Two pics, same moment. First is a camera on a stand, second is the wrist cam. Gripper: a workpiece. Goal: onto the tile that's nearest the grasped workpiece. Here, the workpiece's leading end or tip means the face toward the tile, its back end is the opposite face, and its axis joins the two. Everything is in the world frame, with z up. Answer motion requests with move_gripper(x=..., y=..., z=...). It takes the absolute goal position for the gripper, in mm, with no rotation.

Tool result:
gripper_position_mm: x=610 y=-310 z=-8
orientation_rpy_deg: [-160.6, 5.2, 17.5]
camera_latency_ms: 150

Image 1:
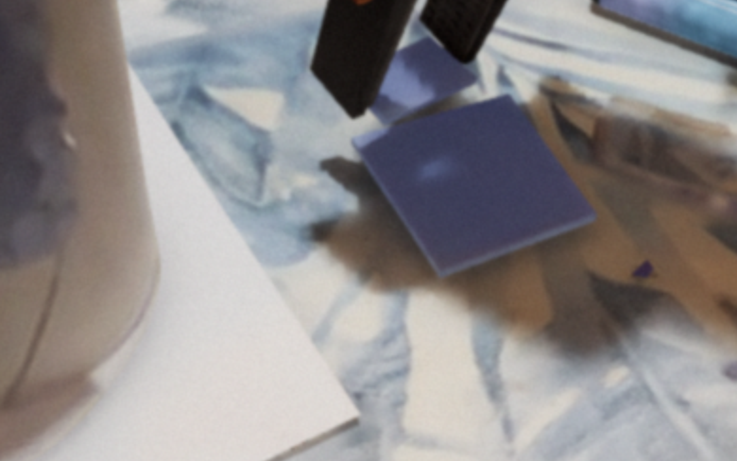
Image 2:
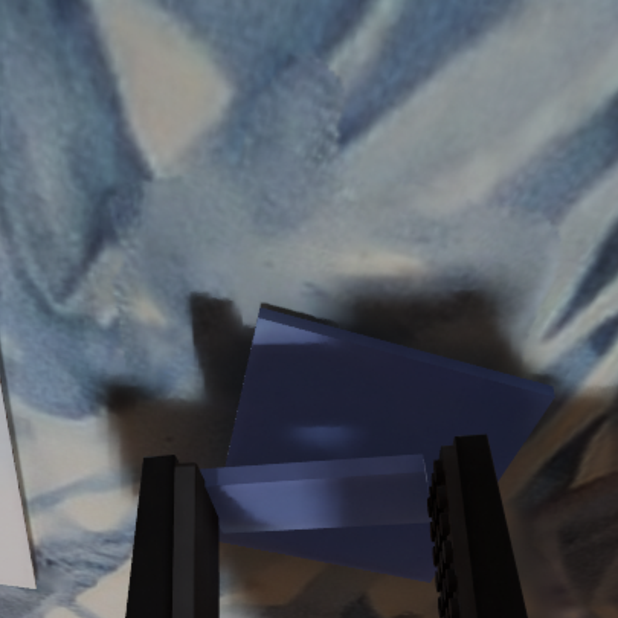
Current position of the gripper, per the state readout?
x=610 y=-310 z=-8
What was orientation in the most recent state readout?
[-160.6, 5.2, 17.5]
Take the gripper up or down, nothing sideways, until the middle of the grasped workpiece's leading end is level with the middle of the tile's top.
move_gripper(x=610, y=-310, z=-33)
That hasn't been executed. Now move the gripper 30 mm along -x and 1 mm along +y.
move_gripper(x=580, y=-309, z=-8)
